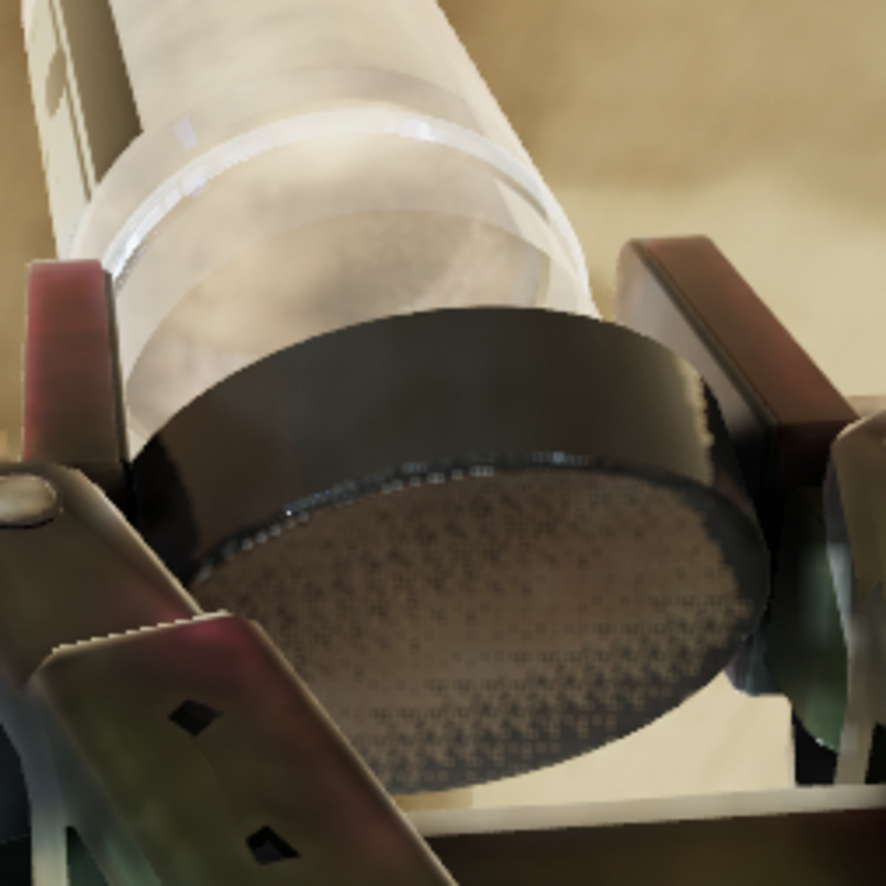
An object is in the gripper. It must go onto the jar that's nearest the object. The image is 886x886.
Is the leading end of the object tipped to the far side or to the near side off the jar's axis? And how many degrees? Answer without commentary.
19 degrees to the near side

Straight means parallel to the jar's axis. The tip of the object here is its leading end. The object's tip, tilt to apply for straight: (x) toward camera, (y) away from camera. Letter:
y

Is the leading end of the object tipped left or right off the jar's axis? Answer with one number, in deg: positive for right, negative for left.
6

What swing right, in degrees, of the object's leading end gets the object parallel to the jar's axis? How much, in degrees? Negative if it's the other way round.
-6

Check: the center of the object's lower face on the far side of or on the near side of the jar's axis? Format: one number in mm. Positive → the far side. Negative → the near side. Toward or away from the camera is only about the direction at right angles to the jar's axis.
-1

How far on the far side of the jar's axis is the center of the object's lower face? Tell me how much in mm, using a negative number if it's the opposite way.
-1

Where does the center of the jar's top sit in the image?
(368, 438)

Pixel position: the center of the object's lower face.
(415, 503)

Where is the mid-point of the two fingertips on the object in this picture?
(353, 345)

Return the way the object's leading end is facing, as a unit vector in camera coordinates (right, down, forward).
[-0.10, -0.79, 0.60]

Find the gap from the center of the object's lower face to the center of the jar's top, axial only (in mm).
10

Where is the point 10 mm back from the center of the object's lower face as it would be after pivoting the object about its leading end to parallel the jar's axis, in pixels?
(446, 589)

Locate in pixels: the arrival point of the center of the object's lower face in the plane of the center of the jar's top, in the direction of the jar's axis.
(387, 425)

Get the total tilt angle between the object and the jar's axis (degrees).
19
